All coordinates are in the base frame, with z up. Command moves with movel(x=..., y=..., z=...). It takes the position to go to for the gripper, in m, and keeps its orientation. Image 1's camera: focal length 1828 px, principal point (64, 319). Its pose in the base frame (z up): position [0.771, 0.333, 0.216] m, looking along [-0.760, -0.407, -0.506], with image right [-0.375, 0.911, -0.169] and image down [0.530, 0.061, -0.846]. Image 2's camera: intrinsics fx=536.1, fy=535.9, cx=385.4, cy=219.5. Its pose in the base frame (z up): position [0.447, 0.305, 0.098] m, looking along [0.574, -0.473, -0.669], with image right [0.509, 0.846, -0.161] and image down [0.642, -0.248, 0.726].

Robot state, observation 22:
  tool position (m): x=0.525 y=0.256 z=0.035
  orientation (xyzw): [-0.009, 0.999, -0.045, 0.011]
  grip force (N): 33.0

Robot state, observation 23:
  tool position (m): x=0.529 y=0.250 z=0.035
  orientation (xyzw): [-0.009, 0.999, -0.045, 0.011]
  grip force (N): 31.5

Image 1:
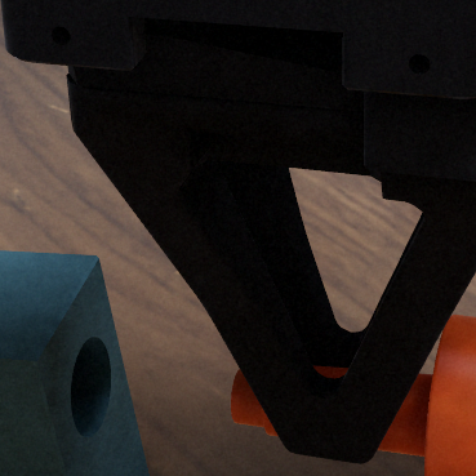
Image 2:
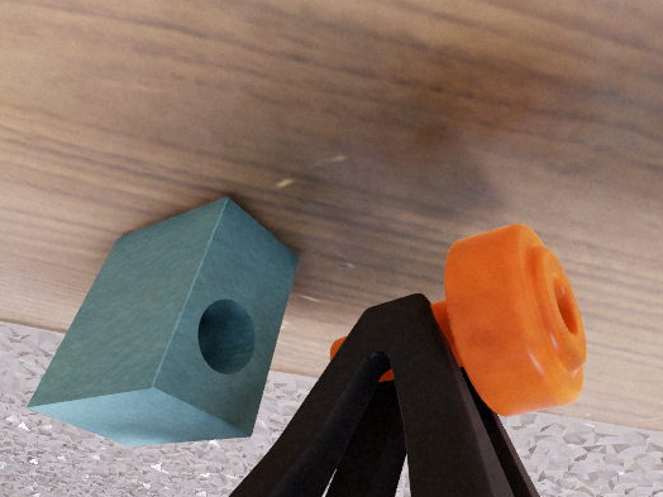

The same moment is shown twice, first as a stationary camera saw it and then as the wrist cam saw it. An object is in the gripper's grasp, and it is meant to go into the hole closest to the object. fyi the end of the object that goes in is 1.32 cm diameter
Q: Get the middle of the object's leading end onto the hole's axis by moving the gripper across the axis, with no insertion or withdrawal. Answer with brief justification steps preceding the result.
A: Now at x=0.529 y=0.250 z=0.035
Move by x=-0.008 y=0.000 z=-0.007
x: 0.529 - 0.008 = 0.521
y: 0.250 + 0.000 = 0.250
z: 0.035 - 0.007 = 0.028
Final answer: movel(x=0.521, y=0.250, z=0.028)
